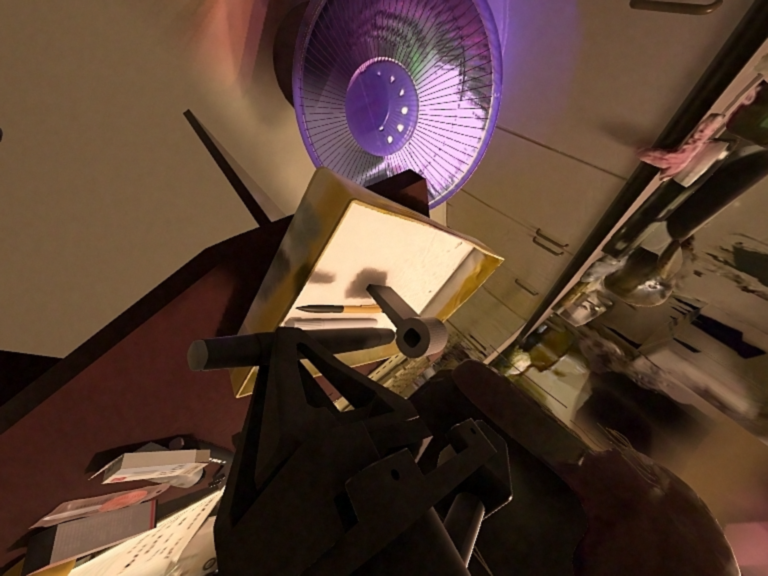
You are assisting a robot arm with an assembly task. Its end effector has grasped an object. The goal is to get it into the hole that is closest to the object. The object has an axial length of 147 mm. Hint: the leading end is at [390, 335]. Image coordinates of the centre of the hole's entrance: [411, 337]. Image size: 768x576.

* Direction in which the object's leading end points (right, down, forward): [0.59, 0.09, 0.80]
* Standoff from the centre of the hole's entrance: 29.9 mm
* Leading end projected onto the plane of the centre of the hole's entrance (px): [408, 333]
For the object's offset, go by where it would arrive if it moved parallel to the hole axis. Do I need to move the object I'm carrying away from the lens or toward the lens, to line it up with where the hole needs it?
I need to move it toward the lens.
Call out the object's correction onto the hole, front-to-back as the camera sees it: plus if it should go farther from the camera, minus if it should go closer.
-2.8 mm
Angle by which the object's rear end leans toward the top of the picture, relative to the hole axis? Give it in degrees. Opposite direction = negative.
1
